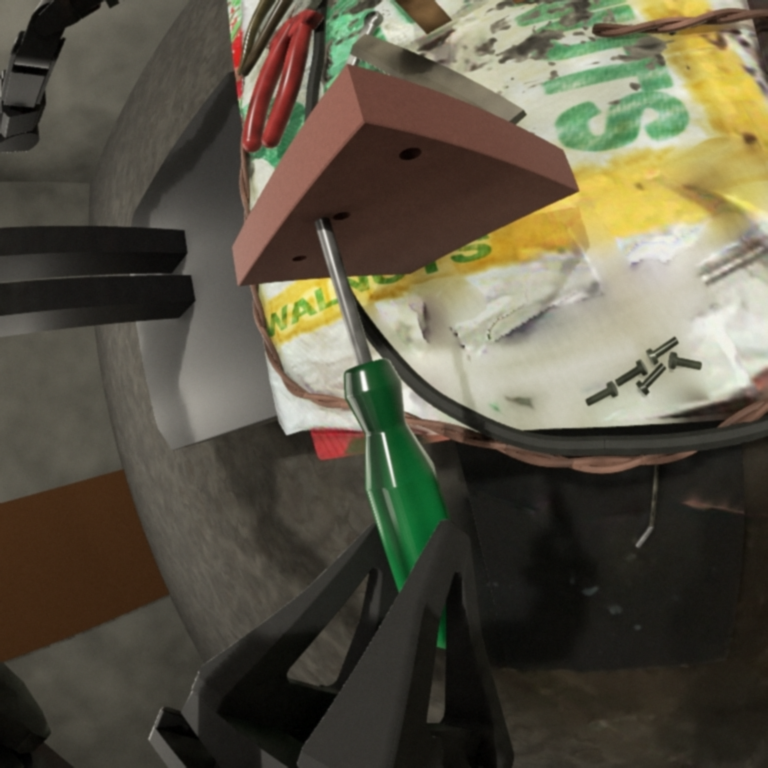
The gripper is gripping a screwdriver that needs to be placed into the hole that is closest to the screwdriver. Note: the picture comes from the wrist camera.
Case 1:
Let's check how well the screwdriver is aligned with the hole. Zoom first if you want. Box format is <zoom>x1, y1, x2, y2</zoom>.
<zoom>240, 200, 370, 330</zoom>
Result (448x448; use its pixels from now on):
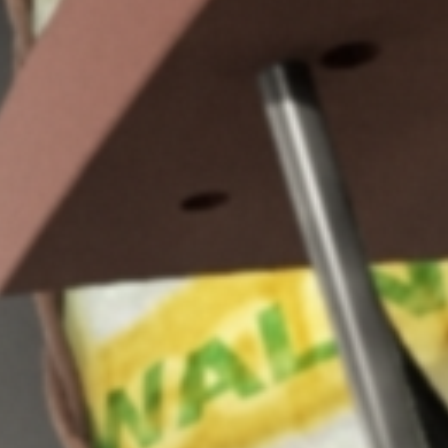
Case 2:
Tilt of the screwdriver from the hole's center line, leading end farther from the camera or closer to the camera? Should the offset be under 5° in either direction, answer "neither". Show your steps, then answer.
Leading end at (282, 68)
30 mm back along its center line: (371, 362)
If it were straight, that would be at (346, 370)
The difference has a component of 0.8 px closer to the camera
At about 2.16 px/mm, that's 0.8 / 2.16 = 0.4 mm
Its rear end leans asin(0.4 / 30) = 1° that way, so its leading end points farther from the camera
Answer: neither
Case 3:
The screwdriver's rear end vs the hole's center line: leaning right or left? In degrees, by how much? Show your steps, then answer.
Leading end at (282, 68)
30 mm back along its center line: (371, 362)
If it were straight, that would be at (346, 370)
The difference has a component of 25.8 px right
At about 11.27 px/mm, that's 25.8 / 11.27 = 2.3 mm
Its rear end leans asin(2.3 / 30) = 4° that way, so its leading end points left
Answer: Right, 4°
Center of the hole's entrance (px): (350, 55)
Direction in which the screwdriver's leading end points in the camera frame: [-0.29, -0.96, -0.02]
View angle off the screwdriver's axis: 65°
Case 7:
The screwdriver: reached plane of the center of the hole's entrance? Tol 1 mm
Yes
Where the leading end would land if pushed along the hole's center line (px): (281, 64)
